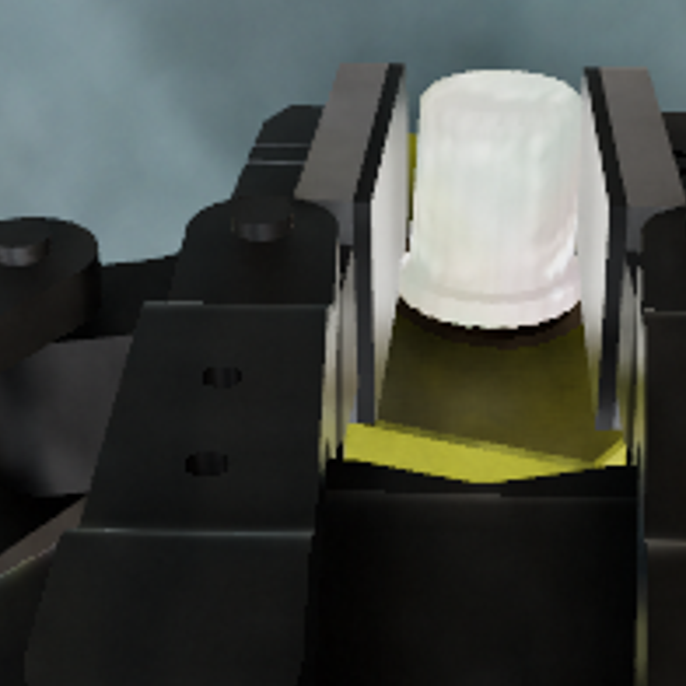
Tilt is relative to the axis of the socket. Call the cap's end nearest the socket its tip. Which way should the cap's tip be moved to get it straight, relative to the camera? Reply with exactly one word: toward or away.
away
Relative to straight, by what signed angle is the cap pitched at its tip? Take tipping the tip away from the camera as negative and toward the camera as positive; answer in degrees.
+14°
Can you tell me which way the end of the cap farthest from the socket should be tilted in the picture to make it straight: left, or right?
Right
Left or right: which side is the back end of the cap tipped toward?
Left
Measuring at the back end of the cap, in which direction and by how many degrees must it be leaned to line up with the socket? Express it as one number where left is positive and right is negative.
-6°
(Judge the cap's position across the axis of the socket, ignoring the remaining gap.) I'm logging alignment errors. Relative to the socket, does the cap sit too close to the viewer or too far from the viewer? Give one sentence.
It sits too close to the viewer.
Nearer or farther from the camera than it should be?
nearer
